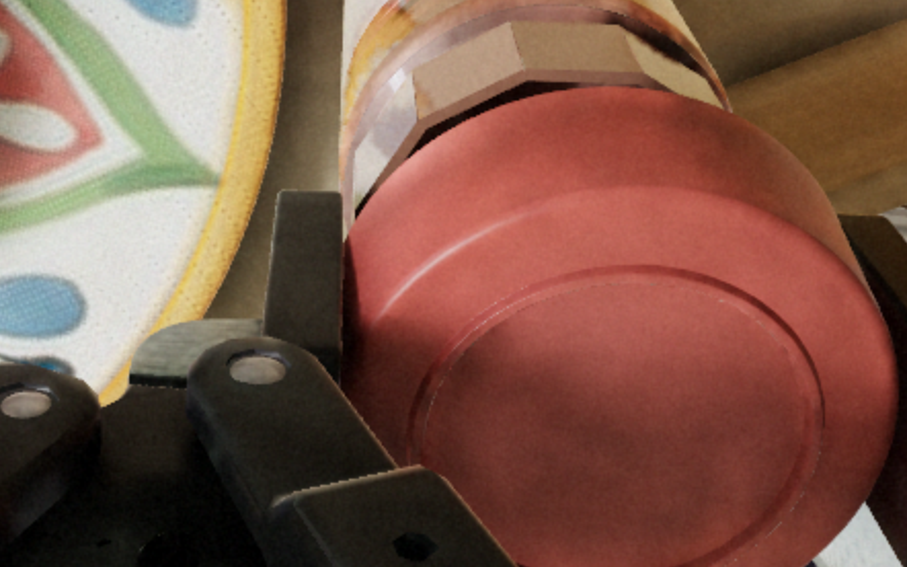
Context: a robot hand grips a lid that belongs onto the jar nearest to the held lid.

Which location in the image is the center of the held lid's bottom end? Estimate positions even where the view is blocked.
(585,320)
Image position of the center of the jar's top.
(562,267)
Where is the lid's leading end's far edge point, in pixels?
(644,510)
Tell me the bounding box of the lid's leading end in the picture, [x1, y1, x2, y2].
[328, 87, 850, 518]
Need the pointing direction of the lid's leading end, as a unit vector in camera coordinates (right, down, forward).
[0.01, -0.48, 0.88]
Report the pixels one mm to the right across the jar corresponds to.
8.7
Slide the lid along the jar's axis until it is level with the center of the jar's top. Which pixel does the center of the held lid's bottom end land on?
(570,269)
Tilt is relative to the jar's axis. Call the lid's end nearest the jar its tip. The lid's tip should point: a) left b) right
a
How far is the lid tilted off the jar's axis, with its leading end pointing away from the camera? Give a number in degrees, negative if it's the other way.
-4
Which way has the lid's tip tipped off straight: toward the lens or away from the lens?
Toward the lens, by 4°.
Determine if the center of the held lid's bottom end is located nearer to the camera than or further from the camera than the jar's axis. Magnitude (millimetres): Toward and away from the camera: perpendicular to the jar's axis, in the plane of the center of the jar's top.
0.6 mm further
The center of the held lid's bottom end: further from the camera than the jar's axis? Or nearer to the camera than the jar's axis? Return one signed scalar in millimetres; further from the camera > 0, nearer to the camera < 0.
0.6
